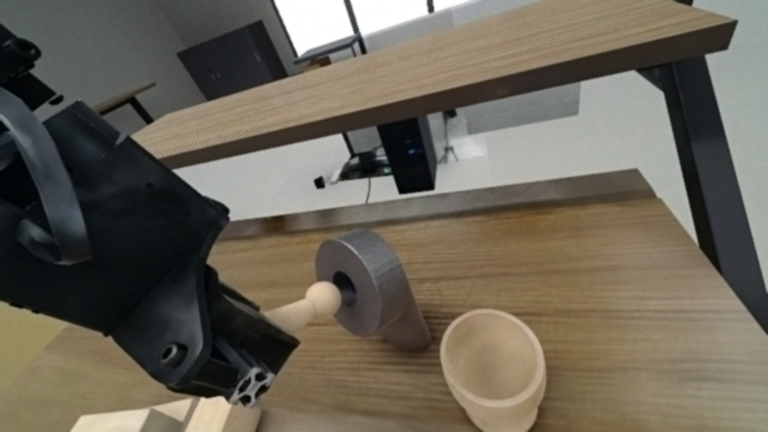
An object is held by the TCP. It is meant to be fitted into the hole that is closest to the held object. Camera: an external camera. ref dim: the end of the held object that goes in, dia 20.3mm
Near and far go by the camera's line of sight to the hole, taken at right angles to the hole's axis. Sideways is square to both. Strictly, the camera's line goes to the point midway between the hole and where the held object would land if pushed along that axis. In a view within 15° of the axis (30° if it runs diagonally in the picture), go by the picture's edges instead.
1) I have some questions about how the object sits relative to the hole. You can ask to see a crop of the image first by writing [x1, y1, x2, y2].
[250, 210, 390, 350]
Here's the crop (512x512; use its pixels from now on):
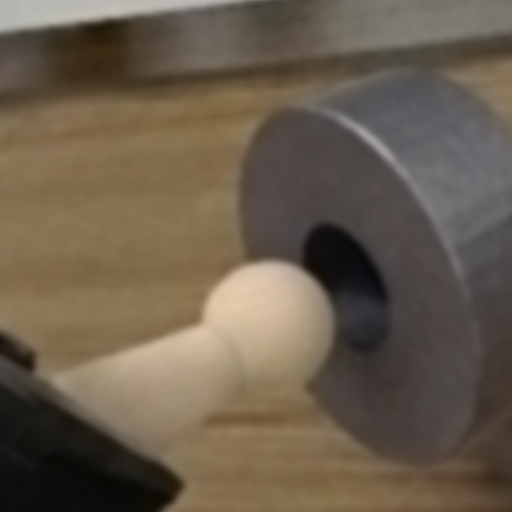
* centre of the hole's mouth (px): (344, 288)
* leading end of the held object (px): (316, 299)
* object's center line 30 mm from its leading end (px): (158, 393)
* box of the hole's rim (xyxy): [303, 223, 389, 353]
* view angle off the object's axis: 57°
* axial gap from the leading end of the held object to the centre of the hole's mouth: 5.6 mm
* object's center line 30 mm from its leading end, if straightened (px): (147, 386)
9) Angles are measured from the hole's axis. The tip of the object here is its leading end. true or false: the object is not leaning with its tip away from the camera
false
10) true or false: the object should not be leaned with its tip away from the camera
true
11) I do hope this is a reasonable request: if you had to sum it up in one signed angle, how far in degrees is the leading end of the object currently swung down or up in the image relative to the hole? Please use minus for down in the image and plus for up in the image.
+3°
